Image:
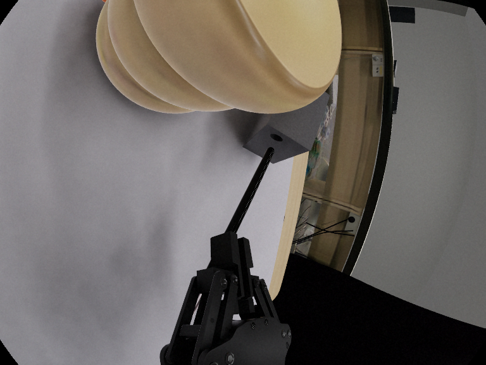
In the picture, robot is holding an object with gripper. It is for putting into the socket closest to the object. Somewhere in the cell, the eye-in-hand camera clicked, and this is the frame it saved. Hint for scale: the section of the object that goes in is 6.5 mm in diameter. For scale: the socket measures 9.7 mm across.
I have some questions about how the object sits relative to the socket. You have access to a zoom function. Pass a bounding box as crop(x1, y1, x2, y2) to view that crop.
crop(210, 100, 310, 200)
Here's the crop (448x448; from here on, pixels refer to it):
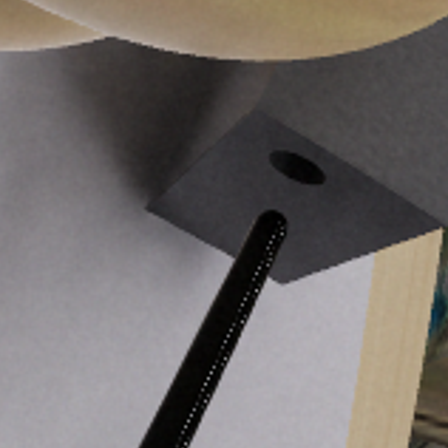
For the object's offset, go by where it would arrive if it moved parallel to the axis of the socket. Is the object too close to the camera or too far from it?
Too far
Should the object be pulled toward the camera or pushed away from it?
pulled
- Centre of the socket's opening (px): (297, 168)
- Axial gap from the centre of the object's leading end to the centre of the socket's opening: 6 mm
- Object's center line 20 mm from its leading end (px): (227, 317)
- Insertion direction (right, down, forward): [0.43, -0.89, 0.15]
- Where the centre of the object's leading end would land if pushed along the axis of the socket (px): (291, 182)
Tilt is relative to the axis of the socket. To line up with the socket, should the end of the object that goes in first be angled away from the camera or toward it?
toward
